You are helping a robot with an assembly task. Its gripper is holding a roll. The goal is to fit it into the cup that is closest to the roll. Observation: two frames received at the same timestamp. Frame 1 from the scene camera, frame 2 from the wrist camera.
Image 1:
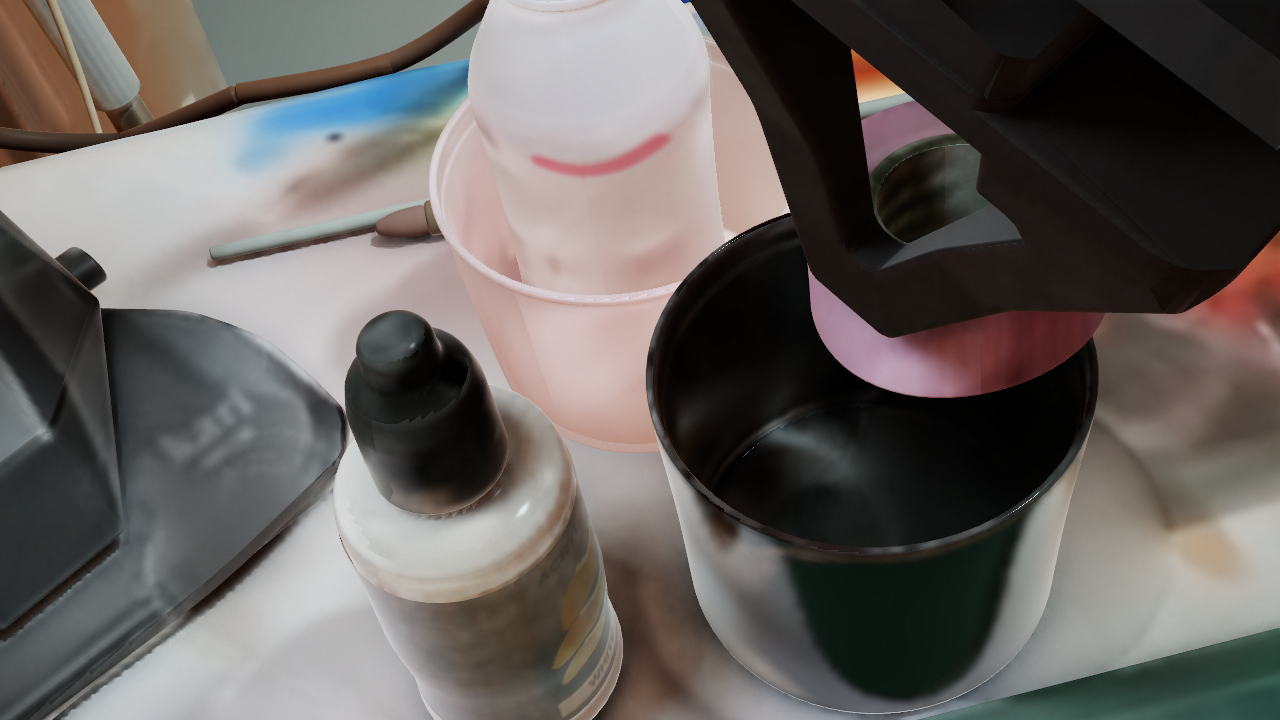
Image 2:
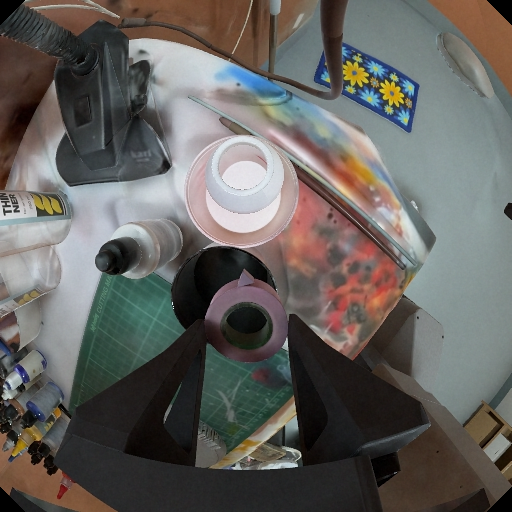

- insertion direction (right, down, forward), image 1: [0.12, 0.62, 0.78]

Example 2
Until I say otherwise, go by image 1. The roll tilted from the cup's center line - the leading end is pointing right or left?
right

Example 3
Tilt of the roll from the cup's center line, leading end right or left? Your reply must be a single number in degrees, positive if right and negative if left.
+5
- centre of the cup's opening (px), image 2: (223, 301)
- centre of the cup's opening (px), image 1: (867, 360)
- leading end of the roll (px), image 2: (246, 314)

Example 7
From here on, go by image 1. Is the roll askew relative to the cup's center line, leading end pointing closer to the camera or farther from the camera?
closer

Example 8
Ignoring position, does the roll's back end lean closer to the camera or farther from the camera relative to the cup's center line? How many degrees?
farther, 4°

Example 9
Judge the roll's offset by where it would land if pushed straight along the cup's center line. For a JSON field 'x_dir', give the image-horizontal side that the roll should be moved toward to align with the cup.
left
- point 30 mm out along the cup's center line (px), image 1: (866, 218)
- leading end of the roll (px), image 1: (956, 289)
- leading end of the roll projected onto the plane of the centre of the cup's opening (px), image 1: (953, 322)
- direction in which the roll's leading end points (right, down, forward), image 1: [0.19, 0.67, 0.72]
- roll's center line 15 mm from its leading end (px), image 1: (951, 211)
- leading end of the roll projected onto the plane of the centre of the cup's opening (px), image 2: (246, 309)

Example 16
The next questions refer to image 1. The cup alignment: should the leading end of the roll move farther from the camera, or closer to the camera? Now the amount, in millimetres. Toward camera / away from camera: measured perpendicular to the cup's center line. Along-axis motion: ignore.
closer, 7.6 mm
